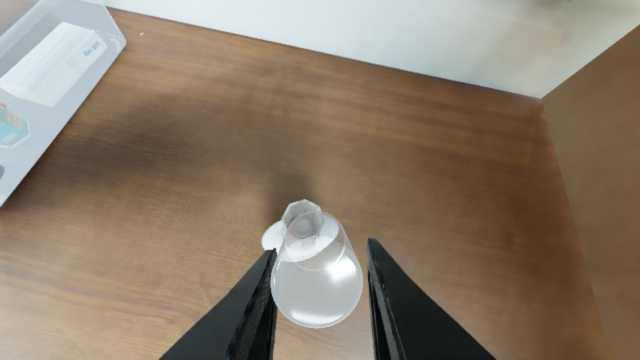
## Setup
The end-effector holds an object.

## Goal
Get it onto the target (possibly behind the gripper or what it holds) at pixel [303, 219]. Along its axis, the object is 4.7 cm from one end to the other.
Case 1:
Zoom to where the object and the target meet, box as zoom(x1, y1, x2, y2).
zoom(240, 140, 410, 310)
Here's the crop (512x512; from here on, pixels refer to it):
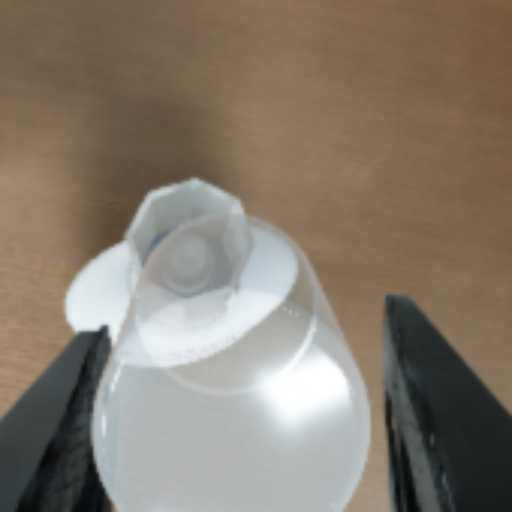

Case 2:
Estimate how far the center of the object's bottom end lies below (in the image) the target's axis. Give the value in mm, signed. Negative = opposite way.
14

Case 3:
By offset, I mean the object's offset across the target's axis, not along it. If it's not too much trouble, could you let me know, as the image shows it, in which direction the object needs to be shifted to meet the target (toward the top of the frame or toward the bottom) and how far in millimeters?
Toward the top of the frame, 14 mm

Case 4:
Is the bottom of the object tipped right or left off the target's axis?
Right

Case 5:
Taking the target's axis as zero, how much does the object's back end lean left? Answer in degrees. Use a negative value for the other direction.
3.5

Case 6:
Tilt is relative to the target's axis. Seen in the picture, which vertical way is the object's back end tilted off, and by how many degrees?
Down, 24.0°
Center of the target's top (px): (190, 240)
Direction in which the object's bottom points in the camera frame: [-0.03, -0.03, 1.00]

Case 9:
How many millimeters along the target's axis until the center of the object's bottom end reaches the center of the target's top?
Can't tell exactly from nearly end-on: probably 14 to 29 mm. A look from the side would help.
